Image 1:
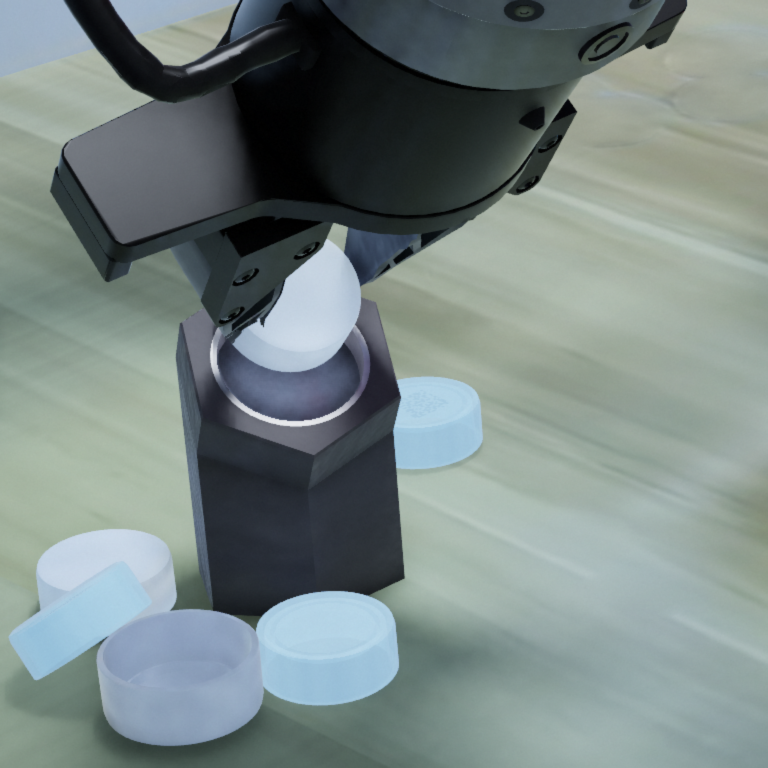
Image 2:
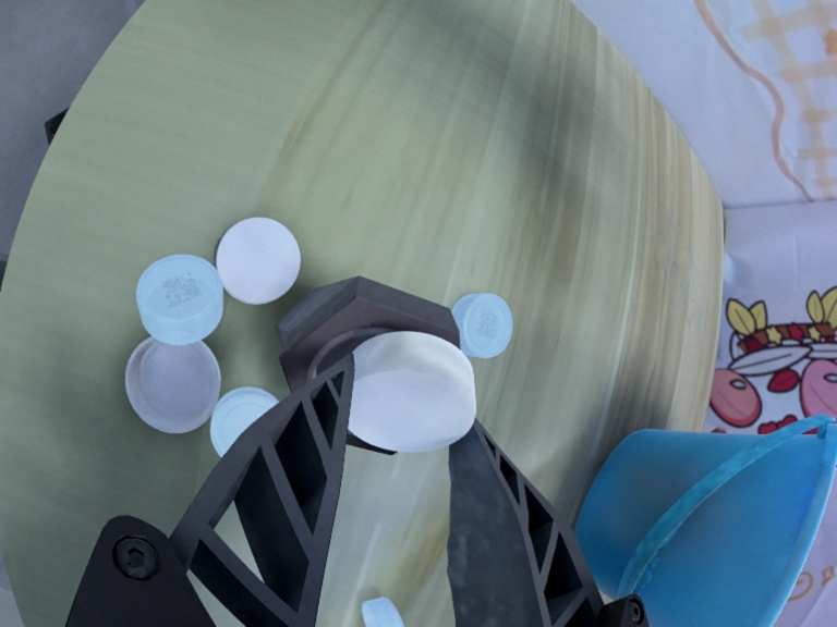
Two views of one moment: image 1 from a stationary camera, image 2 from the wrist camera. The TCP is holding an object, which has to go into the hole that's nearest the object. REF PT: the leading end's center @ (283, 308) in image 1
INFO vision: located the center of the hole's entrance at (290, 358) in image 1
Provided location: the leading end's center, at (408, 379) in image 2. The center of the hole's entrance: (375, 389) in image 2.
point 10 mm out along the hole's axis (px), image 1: (294, 334)
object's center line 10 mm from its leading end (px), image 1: (293, 292)
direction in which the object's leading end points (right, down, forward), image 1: [-0.26, 0.36, 0.89]
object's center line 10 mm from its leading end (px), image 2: (406, 410)
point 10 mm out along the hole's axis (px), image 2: (375, 413)
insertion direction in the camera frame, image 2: [-0.09, -0.43, 0.90]
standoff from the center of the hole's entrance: 0.51 cm
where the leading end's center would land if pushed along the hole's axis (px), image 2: (407, 368)
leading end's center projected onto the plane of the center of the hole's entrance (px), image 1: (281, 321)

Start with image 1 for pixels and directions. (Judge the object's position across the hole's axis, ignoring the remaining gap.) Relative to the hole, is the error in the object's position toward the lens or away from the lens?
Away from the lens

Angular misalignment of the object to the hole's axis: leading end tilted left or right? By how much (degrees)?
left, 9 deg

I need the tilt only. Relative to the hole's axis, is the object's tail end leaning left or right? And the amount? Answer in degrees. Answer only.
right, 9 deg

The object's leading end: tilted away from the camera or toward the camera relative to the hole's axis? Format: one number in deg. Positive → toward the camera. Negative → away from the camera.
-10

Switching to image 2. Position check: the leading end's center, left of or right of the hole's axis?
right
